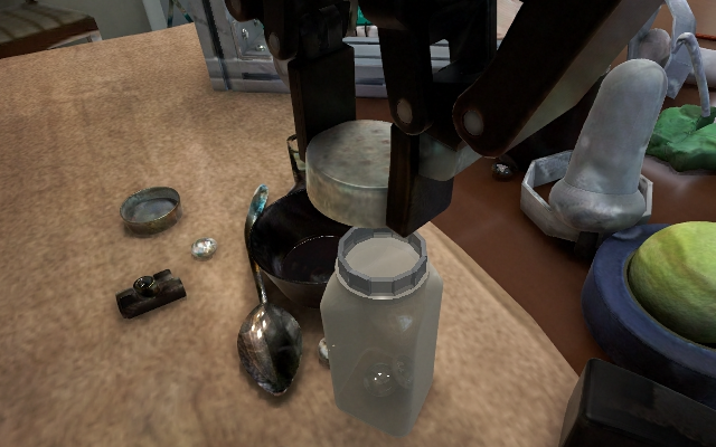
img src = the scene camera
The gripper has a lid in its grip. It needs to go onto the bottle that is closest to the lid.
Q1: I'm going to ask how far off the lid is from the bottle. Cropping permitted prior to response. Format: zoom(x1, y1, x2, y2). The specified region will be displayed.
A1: zoom(200, 140, 440, 380)
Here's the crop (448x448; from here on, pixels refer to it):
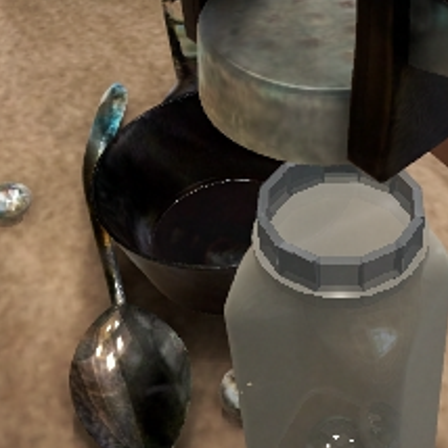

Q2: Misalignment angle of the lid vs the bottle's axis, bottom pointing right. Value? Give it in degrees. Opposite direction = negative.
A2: -6

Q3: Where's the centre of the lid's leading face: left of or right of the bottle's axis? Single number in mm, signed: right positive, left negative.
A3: -4.6

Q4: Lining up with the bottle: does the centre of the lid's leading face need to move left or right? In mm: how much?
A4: right, 4.6 mm

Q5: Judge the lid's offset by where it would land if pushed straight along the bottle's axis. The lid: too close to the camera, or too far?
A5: Too close

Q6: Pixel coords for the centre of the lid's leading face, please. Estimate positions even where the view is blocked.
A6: (313, 94)

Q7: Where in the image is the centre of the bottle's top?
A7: (339, 202)

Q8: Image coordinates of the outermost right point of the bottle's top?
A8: (424, 200)

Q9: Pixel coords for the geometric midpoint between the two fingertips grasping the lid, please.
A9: (321, 85)

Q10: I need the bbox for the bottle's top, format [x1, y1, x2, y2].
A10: [256, 148, 424, 264]

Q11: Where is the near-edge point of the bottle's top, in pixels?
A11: (342, 264)

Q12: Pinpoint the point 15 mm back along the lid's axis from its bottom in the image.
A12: (319, 23)

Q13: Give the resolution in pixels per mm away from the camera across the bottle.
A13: 3.3

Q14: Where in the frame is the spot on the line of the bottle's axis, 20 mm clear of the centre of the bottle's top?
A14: (338, 127)

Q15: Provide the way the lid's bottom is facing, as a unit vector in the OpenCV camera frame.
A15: [-0.05, 0.75, 0.66]

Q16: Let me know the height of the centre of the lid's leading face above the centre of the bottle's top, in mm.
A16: 32.7 mm

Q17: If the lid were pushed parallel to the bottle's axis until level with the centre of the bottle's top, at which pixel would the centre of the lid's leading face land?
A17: (318, 222)

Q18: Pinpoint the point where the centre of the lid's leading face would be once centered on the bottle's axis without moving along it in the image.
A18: (338, 74)
